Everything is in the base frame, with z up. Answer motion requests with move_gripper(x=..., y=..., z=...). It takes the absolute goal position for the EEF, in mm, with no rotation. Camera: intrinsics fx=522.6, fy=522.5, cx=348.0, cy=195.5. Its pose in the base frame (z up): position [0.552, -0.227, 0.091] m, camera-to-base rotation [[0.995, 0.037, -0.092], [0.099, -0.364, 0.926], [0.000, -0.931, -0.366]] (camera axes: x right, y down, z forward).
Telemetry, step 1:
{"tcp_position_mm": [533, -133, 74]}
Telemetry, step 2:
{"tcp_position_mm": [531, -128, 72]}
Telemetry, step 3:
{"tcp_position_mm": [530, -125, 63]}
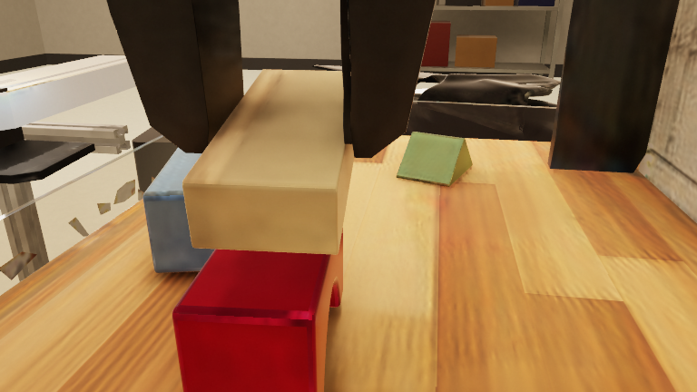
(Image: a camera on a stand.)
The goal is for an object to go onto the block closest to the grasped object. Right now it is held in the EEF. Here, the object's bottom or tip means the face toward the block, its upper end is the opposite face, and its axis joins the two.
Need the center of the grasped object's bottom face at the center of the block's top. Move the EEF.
move_gripper(x=523, y=-118, z=41)
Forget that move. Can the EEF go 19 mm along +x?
move_gripper(x=549, y=-125, z=63)
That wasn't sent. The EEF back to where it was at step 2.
move_gripper(x=531, y=-128, z=72)
